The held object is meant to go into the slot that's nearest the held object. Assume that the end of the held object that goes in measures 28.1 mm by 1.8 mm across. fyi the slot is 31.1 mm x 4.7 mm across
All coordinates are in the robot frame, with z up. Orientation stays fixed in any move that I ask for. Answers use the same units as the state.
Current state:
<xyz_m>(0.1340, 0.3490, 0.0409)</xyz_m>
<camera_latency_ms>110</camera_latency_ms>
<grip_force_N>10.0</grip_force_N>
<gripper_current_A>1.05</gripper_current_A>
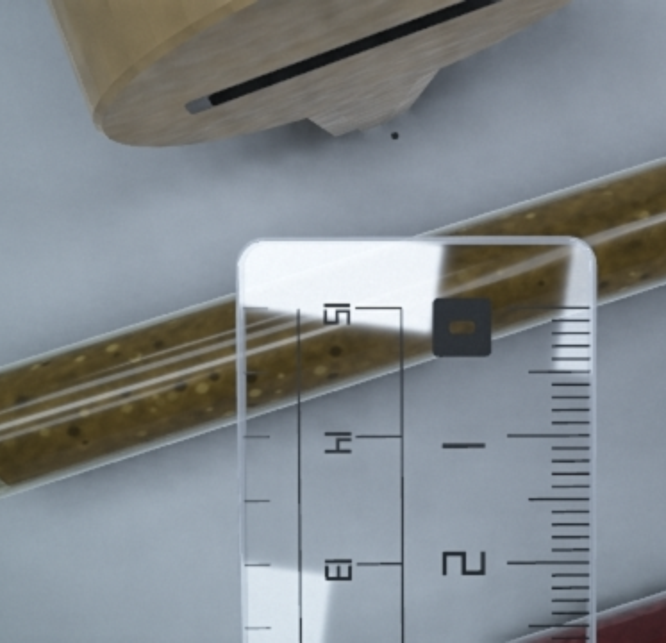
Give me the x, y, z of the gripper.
(0.1340, 0.3490, 0.0409)
